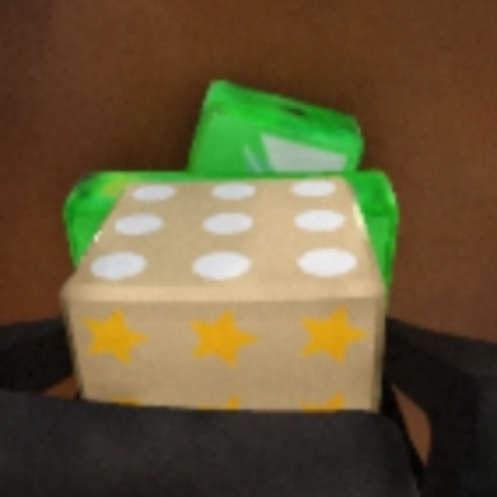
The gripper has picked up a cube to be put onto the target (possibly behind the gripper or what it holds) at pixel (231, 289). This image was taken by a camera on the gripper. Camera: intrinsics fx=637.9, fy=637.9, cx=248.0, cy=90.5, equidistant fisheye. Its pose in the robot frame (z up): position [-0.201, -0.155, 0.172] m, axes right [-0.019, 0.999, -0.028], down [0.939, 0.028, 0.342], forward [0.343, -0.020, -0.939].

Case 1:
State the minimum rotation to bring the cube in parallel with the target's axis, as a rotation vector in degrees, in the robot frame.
[-1, 8, 0]

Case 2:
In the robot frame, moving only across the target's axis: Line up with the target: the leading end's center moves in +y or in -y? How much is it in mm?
2.7 mm -y

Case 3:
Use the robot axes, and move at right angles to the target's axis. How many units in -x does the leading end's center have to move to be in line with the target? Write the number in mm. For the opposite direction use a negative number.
-8.0

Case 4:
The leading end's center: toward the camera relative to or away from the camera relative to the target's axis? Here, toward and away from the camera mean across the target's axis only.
toward

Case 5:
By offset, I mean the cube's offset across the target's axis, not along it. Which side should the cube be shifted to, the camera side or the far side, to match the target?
The far side, 8.1 mm.

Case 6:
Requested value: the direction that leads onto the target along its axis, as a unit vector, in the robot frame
[0.00, 0.00, -1.00]

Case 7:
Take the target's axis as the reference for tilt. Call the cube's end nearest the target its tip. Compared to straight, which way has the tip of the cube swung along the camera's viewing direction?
Away from the camera

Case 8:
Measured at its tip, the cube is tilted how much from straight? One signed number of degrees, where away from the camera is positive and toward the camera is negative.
+8°

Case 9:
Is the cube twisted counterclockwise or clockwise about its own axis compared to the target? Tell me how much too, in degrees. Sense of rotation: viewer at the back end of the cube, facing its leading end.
2° counterclockwise

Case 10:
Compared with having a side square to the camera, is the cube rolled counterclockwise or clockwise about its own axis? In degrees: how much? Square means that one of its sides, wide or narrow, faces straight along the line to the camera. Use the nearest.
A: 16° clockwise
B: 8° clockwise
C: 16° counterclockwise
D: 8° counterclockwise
D

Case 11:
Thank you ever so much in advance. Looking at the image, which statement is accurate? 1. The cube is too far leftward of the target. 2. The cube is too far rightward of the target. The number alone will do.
2

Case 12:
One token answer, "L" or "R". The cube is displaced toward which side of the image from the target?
R
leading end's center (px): (241, 278)
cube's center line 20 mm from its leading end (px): (237, 321)
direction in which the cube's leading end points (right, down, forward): [0.04, -0.20, 0.98]
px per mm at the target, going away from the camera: 3.0
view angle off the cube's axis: 29°
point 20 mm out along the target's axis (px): (226, 340)
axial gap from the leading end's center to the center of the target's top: 5.3 mm
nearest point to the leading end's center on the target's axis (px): (230, 302)
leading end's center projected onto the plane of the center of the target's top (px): (242, 266)
